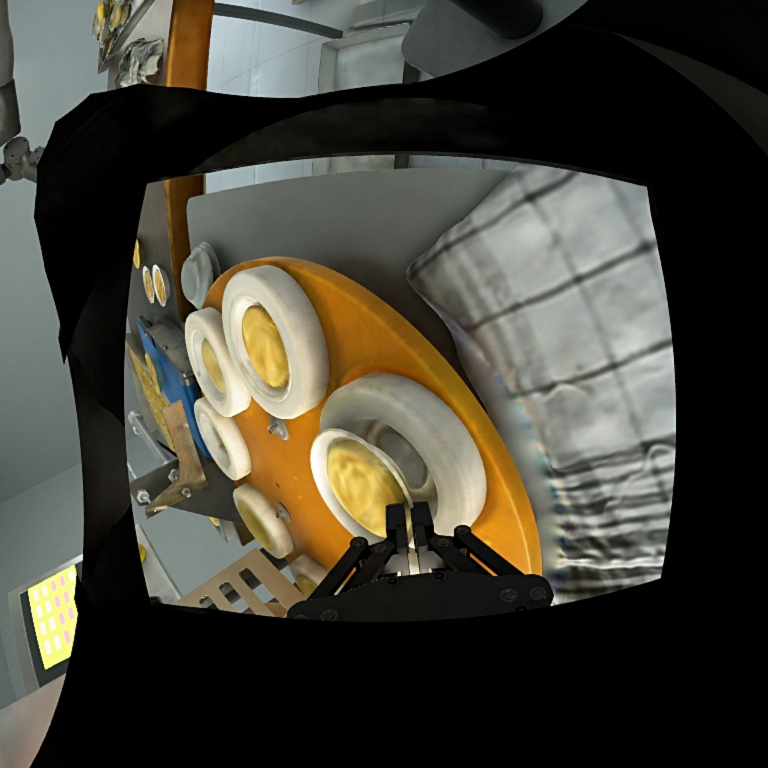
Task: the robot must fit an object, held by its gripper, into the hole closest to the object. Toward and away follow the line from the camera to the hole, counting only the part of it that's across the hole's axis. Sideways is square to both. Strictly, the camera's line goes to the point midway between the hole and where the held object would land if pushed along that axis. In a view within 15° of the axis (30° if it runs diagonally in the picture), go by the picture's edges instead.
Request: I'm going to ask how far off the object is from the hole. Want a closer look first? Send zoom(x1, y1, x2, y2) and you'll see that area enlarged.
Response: zoom(290, 340, 500, 550)
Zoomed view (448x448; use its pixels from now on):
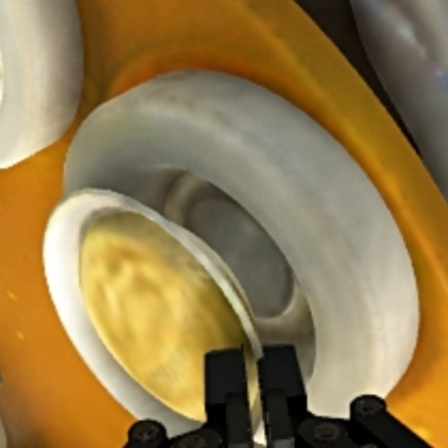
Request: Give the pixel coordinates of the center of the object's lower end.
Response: [184, 301]
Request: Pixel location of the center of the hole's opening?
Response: [199, 292]
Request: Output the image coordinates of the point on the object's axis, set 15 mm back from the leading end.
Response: [142, 331]
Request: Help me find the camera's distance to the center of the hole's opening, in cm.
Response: 20.2 cm
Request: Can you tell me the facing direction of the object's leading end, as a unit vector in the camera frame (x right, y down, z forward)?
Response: [0.65, -0.34, 0.68]
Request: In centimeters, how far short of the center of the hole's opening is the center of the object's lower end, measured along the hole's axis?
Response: 0.24 cm
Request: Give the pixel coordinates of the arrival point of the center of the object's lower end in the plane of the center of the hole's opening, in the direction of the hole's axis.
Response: [190, 296]
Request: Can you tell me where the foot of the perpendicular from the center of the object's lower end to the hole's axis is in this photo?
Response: [193, 296]
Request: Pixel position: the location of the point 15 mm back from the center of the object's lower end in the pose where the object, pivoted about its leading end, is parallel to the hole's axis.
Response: [142, 332]
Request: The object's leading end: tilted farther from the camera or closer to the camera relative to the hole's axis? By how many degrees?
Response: Farther, 1.9°
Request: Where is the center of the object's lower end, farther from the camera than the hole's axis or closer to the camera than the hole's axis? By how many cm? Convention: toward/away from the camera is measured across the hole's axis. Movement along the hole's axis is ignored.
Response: Farther, 0.46 cm
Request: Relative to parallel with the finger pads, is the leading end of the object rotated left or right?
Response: Right
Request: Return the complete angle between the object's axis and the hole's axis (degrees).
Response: 1.9°
